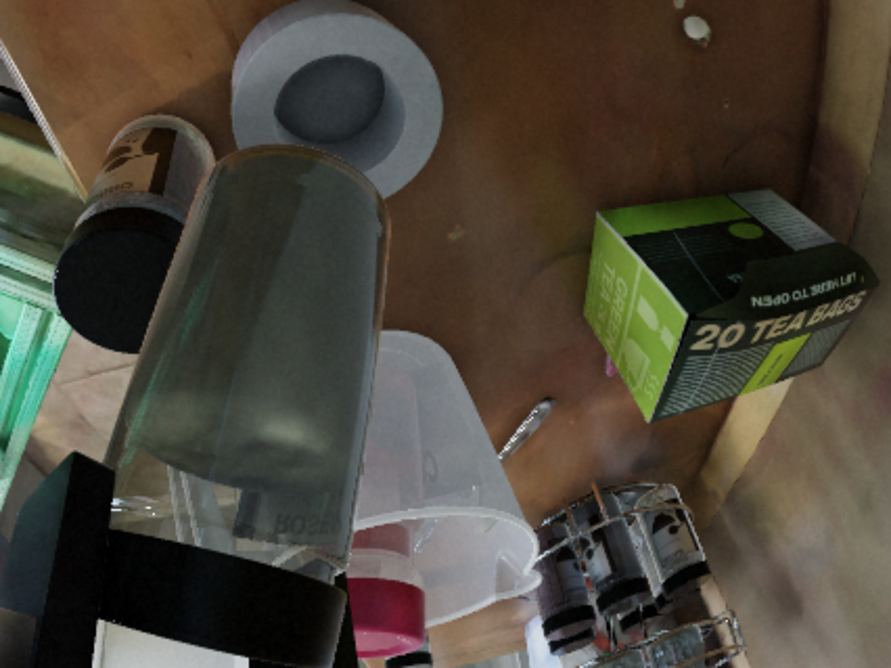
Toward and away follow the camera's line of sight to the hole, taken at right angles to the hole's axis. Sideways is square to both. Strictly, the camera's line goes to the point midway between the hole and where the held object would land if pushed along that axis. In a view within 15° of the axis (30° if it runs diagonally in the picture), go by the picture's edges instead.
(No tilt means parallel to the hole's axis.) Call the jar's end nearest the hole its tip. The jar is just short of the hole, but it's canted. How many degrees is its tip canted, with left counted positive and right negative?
-18°

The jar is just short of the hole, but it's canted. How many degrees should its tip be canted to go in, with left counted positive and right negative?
+18°

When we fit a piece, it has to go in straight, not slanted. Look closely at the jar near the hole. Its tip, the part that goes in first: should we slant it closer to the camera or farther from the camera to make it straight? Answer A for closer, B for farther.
B

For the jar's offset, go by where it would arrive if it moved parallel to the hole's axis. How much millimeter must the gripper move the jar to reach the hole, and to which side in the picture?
20 mm to the right

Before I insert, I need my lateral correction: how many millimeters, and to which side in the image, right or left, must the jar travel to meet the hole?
20 mm, right

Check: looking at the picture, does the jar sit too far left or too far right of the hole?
Too far left

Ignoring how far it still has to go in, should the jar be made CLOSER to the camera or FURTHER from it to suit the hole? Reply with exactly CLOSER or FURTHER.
FURTHER

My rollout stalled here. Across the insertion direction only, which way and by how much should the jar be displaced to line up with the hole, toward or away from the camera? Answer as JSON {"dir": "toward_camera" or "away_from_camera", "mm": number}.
{"dir": "away_from_camera", "mm": 9}

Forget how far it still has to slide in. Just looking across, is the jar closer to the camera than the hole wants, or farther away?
closer
